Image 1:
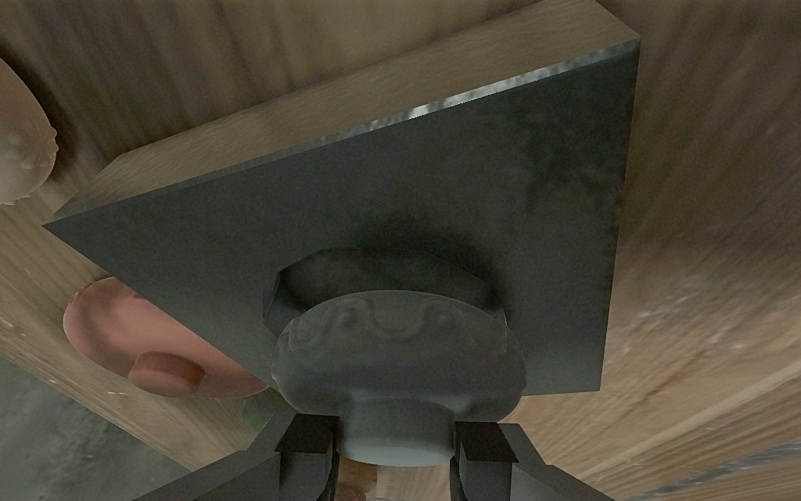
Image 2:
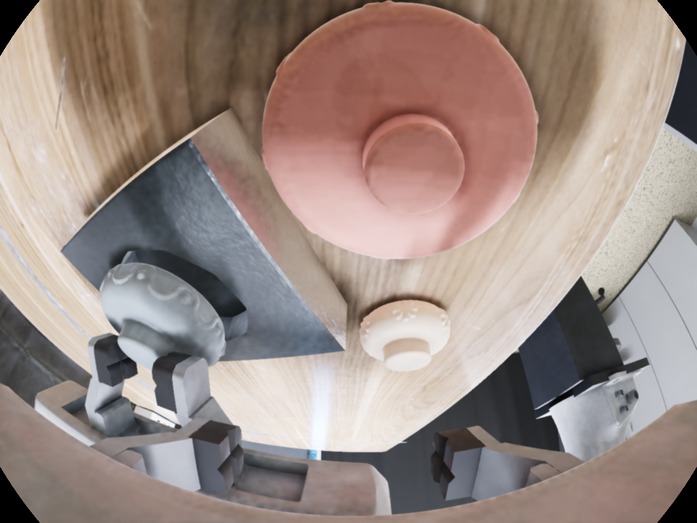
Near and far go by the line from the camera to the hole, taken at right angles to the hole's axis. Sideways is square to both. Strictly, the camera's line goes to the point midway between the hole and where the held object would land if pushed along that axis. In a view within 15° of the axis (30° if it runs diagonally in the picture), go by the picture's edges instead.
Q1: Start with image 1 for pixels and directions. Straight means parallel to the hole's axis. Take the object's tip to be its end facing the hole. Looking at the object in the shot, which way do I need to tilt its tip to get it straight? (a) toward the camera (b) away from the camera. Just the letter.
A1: b
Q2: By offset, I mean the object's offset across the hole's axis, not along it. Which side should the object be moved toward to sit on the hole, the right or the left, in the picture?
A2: left
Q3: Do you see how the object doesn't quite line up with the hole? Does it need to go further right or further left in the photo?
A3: It needs to go further left.
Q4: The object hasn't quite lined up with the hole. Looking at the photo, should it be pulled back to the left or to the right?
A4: It should be pulled back to the left.
